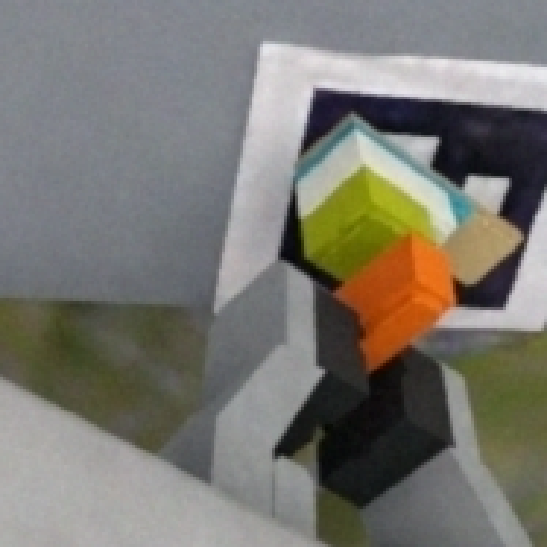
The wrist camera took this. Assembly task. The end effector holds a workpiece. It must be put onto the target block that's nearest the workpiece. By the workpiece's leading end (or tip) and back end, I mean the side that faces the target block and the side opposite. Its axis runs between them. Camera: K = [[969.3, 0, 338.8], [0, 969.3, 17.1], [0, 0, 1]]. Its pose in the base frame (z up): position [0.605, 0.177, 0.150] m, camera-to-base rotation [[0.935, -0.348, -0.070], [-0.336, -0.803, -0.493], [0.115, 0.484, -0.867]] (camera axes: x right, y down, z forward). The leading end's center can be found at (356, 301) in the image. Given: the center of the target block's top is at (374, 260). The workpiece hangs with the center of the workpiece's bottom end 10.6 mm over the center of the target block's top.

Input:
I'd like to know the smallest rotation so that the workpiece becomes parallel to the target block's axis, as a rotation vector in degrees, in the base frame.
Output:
[1, 6, 0]
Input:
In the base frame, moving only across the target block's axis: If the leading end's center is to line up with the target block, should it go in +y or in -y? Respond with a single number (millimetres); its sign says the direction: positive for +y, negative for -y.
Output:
-3
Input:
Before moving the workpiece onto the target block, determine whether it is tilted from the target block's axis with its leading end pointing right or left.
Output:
Right
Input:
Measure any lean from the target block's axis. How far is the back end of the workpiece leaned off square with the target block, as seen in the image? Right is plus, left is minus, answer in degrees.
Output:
-6°
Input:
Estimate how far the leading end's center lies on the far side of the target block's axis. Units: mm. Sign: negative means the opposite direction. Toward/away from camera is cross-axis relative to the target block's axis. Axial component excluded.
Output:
-3
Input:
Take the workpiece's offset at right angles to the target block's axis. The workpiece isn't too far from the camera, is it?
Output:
No, it isn't.
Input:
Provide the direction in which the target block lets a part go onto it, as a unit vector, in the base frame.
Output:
[0.00, 0.00, -1.00]
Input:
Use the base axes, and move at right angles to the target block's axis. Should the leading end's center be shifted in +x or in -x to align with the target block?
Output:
+x
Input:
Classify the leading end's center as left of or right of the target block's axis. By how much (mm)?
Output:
4 mm left
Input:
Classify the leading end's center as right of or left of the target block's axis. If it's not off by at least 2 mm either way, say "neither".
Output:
Left
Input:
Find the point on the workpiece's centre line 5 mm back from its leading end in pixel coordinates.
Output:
(357, 326)
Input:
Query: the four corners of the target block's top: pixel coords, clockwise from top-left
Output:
(314, 266), (373, 213), (433, 253), (375, 303)
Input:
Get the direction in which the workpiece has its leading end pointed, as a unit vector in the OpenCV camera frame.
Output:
[-0.02, -0.51, 0.86]
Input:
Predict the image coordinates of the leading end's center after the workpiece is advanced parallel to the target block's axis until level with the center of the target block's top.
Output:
(348, 252)
